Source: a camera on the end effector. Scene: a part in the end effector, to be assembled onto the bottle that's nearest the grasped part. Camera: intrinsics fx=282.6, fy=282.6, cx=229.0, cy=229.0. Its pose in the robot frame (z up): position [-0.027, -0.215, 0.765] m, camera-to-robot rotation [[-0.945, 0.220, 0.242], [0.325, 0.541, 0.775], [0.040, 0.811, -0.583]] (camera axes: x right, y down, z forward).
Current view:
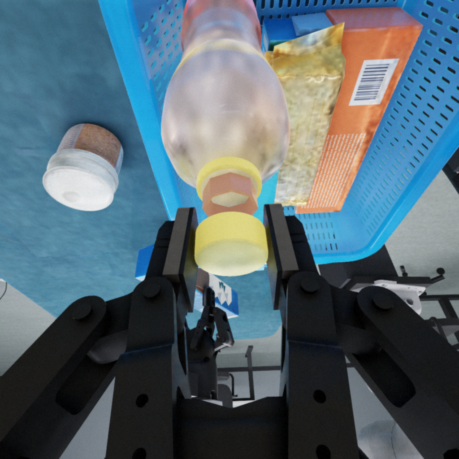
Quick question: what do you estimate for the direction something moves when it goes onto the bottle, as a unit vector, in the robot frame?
[0.00, 0.00, -1.00]
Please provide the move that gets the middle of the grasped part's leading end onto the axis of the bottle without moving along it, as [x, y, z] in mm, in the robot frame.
[-1.5, -3.3, 0.0]
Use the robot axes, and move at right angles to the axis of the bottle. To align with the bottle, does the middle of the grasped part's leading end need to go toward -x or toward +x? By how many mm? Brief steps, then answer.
Move to the right ≈ 0.5 mm, along [-0.96, 0.29, 0.00]
Move away from the viewer ≈ -3.6 mm, along [0.29, 0.96, 0.00]
x: 0.5 × -0.96 + -3.6 × 0.29 = -1.5 mm
Answer: -x, 1.5 mm
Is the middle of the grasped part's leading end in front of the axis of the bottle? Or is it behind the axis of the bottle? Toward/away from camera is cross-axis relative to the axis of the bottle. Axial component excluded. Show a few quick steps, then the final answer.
Leading end at x=230, y=232, bottle at x=230, y=208
Gap along the axis ≈ 10.0 mm
Pushed straight on, it lands at x=229, y=213
Its miss has a component of 5.2 px away from the viewer
Scale that way ≈ 1.45 px/mm
Offset = 5.2 / 1.45 = 3.6 mm
Answer: Behind
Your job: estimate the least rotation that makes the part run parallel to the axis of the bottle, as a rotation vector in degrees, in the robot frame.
[0, 0, 0]
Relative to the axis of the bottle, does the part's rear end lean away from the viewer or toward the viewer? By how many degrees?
0 degrees
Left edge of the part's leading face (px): x=195, y=233
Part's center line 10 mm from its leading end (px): x=231, y=252
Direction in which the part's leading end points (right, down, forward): [-0.04, -0.81, 0.59]
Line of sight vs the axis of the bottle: 50 degrees
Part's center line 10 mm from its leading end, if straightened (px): x=231, y=252
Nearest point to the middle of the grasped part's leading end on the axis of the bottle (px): x=231, y=227
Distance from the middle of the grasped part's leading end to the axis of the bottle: 3.6 mm
